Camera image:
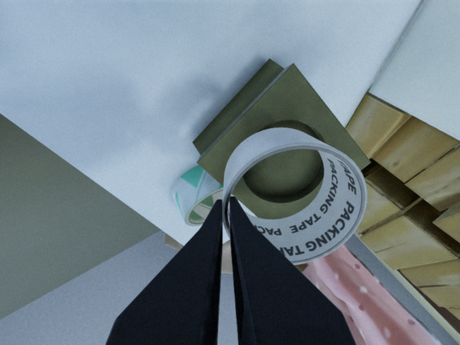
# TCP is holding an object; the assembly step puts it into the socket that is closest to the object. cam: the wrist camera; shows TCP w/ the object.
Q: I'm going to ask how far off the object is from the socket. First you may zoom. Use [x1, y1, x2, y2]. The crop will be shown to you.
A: [170, 70, 370, 270]
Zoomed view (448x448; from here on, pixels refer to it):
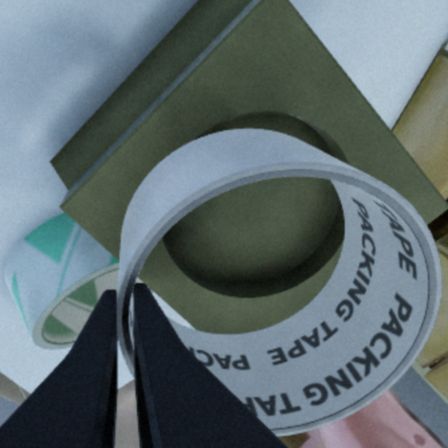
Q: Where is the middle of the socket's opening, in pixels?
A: (256, 212)
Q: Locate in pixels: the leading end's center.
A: (236, 245)
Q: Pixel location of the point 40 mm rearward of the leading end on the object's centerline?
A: (269, 307)
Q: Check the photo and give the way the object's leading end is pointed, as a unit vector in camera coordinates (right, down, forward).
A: [0.00, -0.38, 0.92]
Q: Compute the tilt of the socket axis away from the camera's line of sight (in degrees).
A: 24 deg
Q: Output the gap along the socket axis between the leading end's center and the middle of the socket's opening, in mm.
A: 33.6 mm
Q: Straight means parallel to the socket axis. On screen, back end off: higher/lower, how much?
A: Lower, 2°
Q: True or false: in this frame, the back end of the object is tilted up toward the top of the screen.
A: False
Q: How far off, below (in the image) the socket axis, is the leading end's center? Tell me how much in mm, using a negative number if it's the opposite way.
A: 1.7
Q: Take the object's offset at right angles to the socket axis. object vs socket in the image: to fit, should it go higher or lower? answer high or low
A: high
